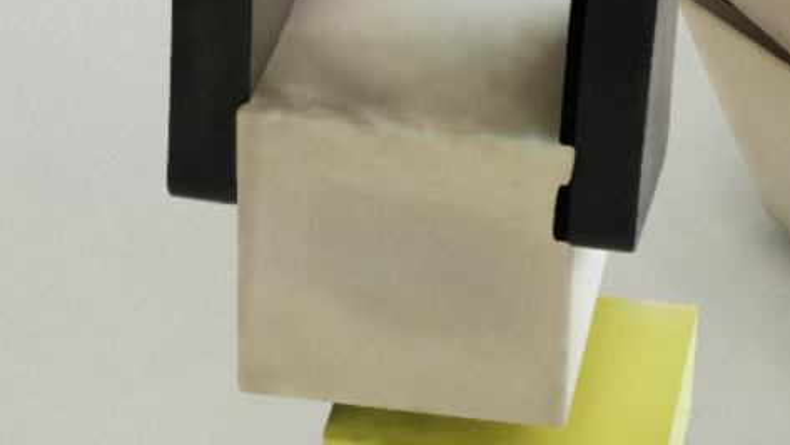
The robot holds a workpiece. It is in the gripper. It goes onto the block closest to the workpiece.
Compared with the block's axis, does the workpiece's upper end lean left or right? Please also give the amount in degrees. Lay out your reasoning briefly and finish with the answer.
Lower end at (427, 320)
20 mm back along its center line: (432, 126)
If it were straight, that would be at (436, 118)
The difference has a component of 3.2 px left
At about 11.71 px/mm, that's 3.2 / 11.71 = 0.3 mm
Its upper end leans asin(0.3 / 20) = 1° that way, so its lower end points right
Answer: Left, 1°
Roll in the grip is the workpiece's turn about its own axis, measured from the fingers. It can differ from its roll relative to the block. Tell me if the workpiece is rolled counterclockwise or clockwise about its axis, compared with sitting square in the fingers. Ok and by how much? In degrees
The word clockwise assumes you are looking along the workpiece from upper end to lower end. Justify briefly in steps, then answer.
Across its lower end, its midline runs from (268, 303) to (588, 338)
Square in the fingers, that would run from (269, 301) to (587, 340)
So it's rolled about 1° counterclockwise
Answer: Counterclockwise, 1°
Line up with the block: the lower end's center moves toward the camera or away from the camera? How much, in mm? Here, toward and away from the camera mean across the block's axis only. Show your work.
Lower end at (427, 320), block at (516, 367)
Gap along the axis ≈ 4.1 mm
Pushed straight on, it lands at (425, 360)
Its miss has a component of 3.1 px away from the camera
Scale that way ≈ 5.93 px/mm
Offset = 3.1 / 5.93 = 0.5 mm
Answer: Toward, 0.5 mm
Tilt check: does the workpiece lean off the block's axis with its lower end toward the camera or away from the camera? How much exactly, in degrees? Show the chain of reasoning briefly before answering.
If it were straight, the workpiece would be seen about 59° from end-on
It's seen about 56° from end-on
Its upper end leans 59 - 56 = 3° toward the camera, so its lower end points away from the camera
Answer: Away, 3°
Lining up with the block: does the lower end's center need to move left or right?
Right
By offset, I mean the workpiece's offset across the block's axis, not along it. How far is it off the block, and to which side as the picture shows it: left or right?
7.9 mm to the left
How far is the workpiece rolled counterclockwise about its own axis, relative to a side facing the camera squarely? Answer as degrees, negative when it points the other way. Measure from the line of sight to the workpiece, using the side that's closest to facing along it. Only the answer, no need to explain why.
-9
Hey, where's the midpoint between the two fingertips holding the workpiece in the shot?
(425, 177)
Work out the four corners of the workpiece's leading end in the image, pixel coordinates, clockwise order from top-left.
(299, 216), (609, 250), (565, 432), (235, 395)
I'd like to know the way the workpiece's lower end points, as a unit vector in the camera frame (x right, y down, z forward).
[-0.03, 0.87, 0.49]
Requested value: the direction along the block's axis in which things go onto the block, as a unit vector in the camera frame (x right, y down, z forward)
[-0.05, 0.90, 0.44]
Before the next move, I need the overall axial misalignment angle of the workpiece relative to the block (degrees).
4°
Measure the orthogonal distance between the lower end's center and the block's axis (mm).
8.0 mm
